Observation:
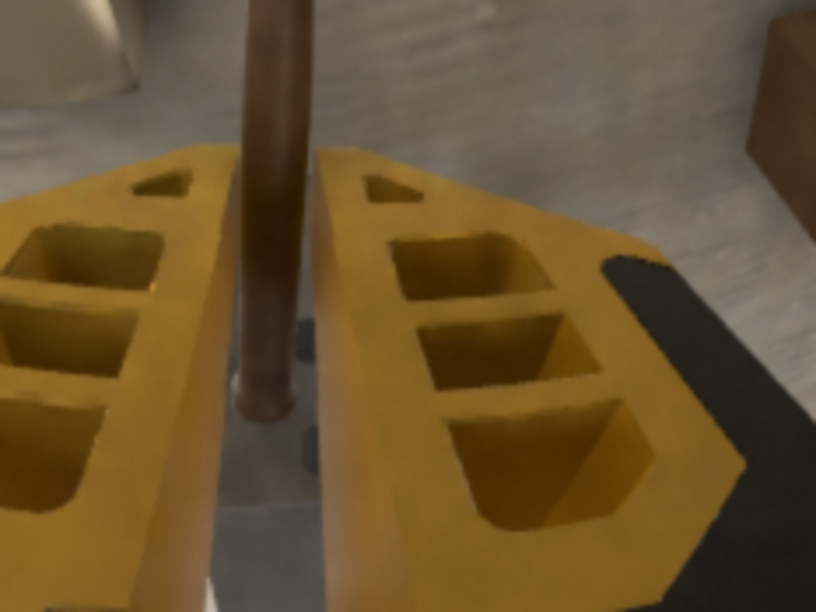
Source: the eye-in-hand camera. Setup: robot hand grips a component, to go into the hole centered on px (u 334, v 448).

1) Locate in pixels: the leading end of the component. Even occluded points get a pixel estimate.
x=263, y=402

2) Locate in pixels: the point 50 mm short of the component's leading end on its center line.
x=276, y=108

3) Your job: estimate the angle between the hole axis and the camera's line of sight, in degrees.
32 deg

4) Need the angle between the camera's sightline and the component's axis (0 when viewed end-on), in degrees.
35 deg

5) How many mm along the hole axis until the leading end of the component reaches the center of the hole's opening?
19 mm

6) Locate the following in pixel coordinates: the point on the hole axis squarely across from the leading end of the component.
x=336, y=378

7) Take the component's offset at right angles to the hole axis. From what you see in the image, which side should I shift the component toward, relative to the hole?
The right

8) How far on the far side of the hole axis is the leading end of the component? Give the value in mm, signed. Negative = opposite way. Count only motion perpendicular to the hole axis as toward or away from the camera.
-4

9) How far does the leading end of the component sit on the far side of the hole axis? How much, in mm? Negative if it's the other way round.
-4

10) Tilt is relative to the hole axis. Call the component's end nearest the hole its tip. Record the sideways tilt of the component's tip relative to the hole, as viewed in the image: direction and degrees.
Left, 4°

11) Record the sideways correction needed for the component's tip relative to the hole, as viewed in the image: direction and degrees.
Right, 4°

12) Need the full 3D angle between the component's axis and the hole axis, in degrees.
4 deg
